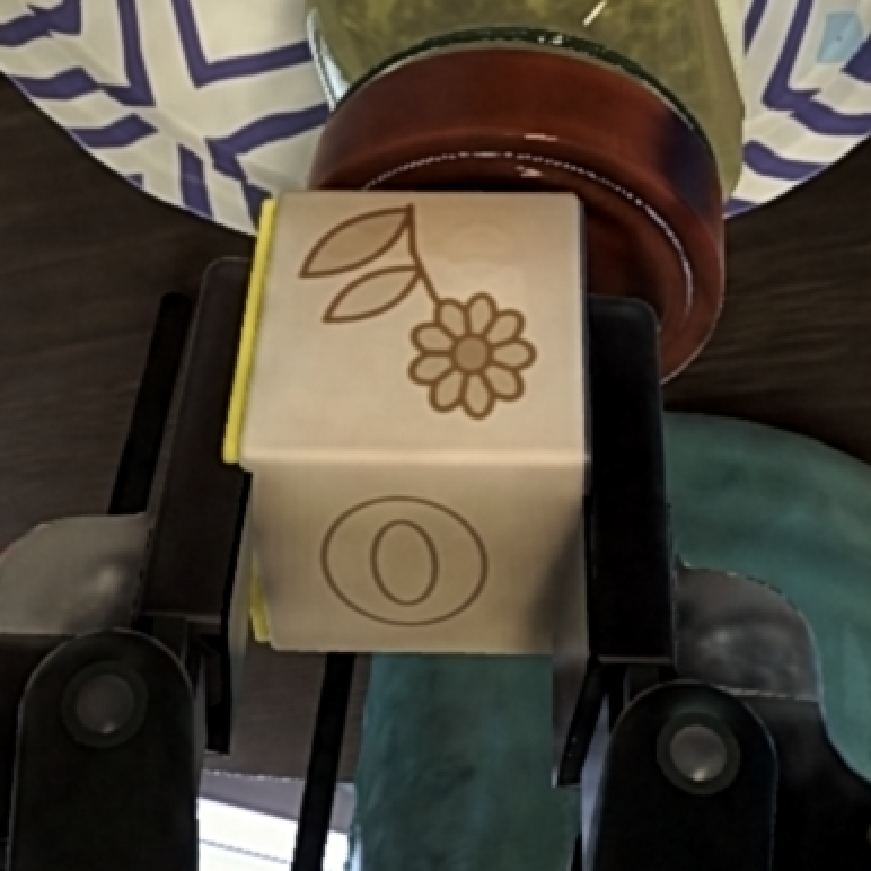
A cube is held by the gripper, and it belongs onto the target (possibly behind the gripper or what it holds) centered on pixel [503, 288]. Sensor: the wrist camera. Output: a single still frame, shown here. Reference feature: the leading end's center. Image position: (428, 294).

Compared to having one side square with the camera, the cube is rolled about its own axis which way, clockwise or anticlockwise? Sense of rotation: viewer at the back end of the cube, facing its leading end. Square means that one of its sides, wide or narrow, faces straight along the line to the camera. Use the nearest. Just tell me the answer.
anticlockwise

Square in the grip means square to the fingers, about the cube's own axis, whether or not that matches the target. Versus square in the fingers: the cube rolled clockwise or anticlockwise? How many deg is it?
7° anticlockwise

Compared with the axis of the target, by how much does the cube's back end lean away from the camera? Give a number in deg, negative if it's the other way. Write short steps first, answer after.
If it were straight, the cube would be seen about 50° from end-on
It's seen about 49° from end-on
Its back end leans 50 - 49 = 1° nearer to the camera, so its leading end points further from the camera
Final answer: -1

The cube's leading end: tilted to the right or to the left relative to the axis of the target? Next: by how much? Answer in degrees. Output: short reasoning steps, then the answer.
Leading end at (428, 294)
20 mm back along its center line: (418, 465)
If it were straight, that would be at (402, 466)
The difference has a component of 16.1 px to the right
At about 11.23 px/mm, that's 16.1 / 11.23 = 1.4 mm
Its back end leans asin(1.4 / 20) = 4° that way, so its leading end points to the left
Final answer: 4° left

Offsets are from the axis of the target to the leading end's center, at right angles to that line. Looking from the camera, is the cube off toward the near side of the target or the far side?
Near side
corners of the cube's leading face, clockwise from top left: (263, 185), (584, 187), (576, 391), (291, 388)
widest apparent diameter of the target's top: 437 px
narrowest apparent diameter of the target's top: 282 px
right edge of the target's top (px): (720, 317)
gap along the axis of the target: 4.3 mm
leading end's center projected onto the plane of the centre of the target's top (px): (434, 260)
